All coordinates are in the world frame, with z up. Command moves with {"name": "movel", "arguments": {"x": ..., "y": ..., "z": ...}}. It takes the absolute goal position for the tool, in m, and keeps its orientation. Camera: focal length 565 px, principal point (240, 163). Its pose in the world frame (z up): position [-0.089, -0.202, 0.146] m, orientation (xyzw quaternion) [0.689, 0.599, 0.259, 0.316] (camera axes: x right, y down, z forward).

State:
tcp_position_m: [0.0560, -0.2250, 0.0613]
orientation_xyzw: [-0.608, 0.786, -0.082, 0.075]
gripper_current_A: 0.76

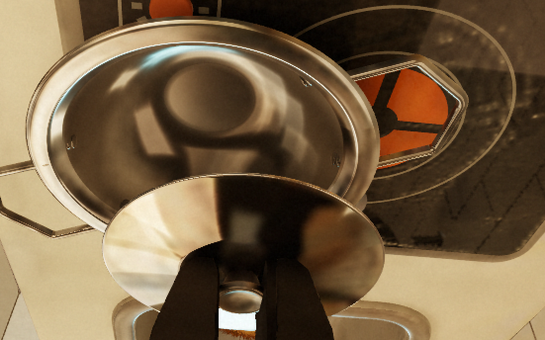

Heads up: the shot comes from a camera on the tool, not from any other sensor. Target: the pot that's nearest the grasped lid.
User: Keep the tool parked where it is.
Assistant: {"name": "movel", "arguments": {"x": 0.0560, "y": -0.2250, "z": 0.0613}}
